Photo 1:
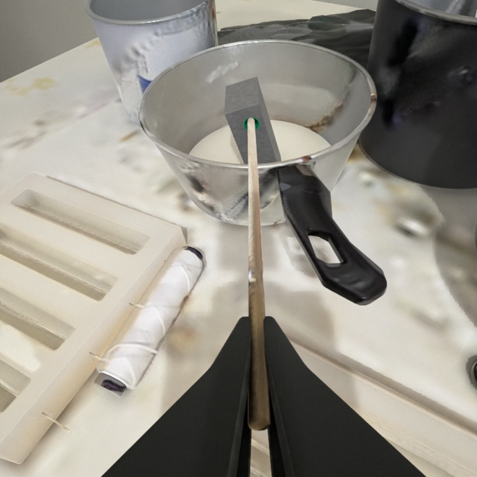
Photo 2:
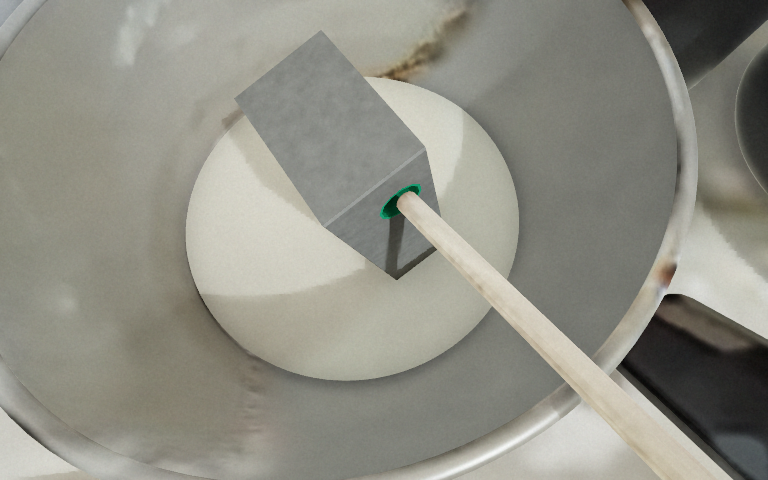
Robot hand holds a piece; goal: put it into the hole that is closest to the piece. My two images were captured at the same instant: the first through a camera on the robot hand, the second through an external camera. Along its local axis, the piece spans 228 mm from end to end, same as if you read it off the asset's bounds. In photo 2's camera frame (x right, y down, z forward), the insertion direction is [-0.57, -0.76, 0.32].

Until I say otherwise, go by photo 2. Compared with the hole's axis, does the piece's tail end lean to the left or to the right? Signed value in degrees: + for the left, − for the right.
-5

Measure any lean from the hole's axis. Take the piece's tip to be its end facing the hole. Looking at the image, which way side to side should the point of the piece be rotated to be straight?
Right

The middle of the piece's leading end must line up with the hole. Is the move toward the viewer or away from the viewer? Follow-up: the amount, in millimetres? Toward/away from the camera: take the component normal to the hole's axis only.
away, 4 mm

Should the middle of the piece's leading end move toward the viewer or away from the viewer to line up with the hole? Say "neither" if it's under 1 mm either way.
away

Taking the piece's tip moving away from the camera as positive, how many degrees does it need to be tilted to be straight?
-14°

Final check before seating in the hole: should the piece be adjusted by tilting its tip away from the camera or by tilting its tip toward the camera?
It should be adjusted by tilting its tip 14° toward the camera.

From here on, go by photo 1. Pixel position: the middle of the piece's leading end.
(251, 120)

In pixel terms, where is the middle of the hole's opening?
(251, 124)

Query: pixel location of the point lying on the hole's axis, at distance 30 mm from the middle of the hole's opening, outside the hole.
(252, 148)

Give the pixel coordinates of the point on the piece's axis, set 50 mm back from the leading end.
(251, 145)

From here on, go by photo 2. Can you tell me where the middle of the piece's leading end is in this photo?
(404, 199)

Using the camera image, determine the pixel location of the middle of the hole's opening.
(400, 202)

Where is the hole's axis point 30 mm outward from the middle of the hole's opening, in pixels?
(483, 304)

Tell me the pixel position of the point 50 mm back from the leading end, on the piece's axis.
(595, 387)

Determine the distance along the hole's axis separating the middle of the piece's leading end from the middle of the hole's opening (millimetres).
2 mm

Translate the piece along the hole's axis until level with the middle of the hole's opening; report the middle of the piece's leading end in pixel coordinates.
(400, 194)

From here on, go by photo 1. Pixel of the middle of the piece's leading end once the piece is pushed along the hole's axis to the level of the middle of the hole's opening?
(251, 119)

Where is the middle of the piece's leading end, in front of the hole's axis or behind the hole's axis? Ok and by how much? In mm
in front, 4 mm

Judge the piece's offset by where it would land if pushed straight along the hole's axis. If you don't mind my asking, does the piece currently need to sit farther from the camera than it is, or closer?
farther

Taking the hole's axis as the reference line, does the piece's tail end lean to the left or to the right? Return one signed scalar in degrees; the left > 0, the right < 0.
0
